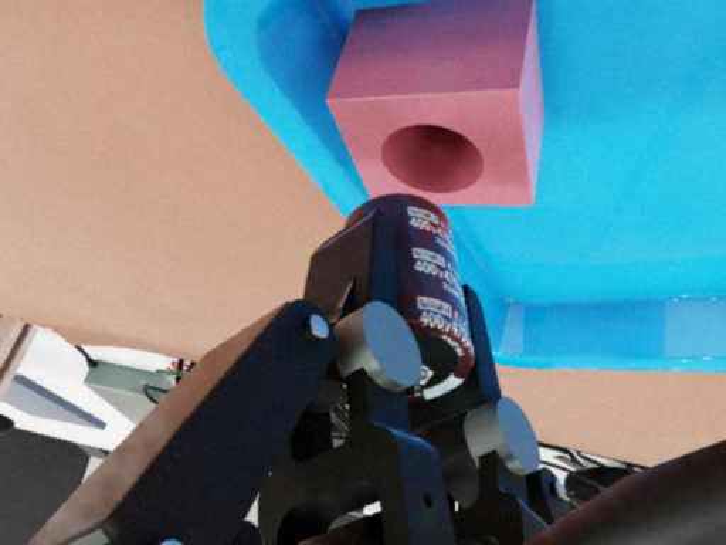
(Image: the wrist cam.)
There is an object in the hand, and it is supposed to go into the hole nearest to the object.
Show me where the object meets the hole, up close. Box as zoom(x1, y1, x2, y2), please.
zoom(210, 30, 580, 400)
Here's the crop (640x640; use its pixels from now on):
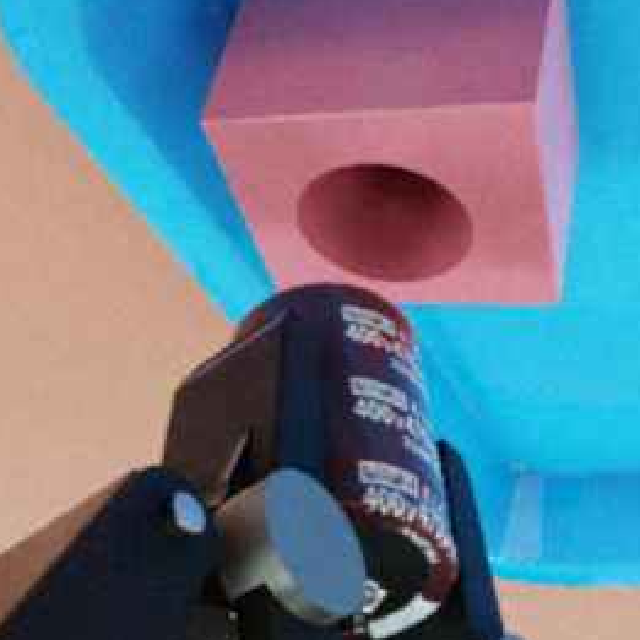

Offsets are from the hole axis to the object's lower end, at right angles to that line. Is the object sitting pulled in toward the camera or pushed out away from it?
Pulled in toward the camera, 3 mm.

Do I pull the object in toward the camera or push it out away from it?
Push it out away from the camera, 3 mm.

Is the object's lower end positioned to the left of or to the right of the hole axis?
left

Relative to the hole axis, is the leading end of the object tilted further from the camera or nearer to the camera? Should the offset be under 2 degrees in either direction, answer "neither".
further

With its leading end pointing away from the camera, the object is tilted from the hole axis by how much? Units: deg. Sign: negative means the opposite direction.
18

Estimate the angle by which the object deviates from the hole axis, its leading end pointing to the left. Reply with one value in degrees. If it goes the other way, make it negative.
13

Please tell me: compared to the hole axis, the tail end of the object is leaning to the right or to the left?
right

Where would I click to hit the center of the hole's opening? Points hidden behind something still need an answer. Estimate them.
(383, 227)

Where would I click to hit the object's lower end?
(322, 355)

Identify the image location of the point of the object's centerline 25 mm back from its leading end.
(331, 465)

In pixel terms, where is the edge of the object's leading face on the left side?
(227, 346)

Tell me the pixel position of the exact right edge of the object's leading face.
(415, 363)

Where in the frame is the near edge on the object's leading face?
(332, 278)

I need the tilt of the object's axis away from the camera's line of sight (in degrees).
42 degrees

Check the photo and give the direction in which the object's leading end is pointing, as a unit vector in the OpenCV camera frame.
[-0.02, -0.70, 0.71]

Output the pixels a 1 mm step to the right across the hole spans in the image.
5.5

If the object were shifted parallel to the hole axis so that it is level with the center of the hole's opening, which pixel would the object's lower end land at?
(357, 209)

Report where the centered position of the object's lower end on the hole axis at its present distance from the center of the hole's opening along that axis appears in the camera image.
(350, 371)

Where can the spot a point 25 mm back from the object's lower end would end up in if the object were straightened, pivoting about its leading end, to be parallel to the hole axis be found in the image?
(289, 488)
